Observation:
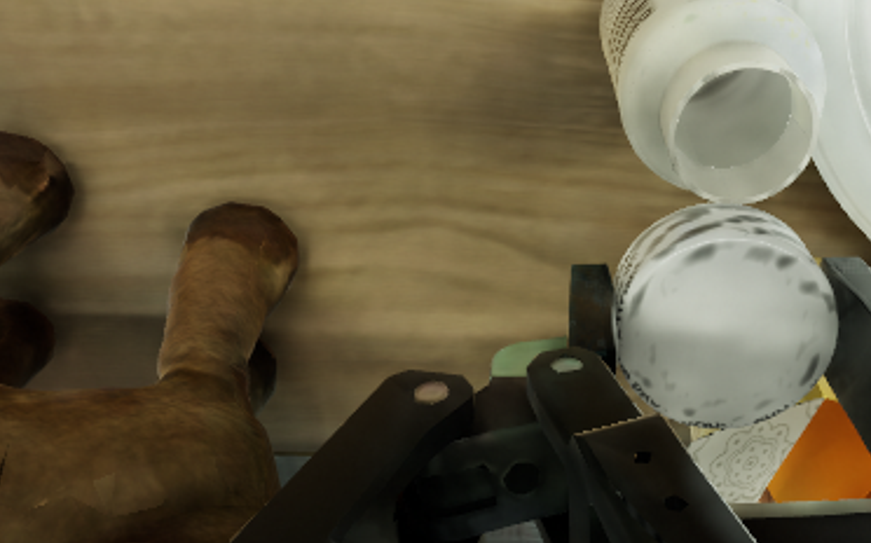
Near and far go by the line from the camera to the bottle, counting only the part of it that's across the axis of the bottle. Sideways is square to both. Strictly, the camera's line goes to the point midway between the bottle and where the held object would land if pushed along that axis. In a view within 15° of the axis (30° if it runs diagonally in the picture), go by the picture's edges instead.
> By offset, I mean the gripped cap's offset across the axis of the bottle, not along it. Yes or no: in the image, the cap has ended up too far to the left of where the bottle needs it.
Yes
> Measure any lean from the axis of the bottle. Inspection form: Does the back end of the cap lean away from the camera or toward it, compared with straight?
The back end leans 9° toward the camera.
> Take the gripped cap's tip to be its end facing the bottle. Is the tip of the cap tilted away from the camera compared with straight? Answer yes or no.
yes
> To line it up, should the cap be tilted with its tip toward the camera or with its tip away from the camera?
Tilt it 9° with its tip toward the camera.
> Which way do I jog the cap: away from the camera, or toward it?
toward
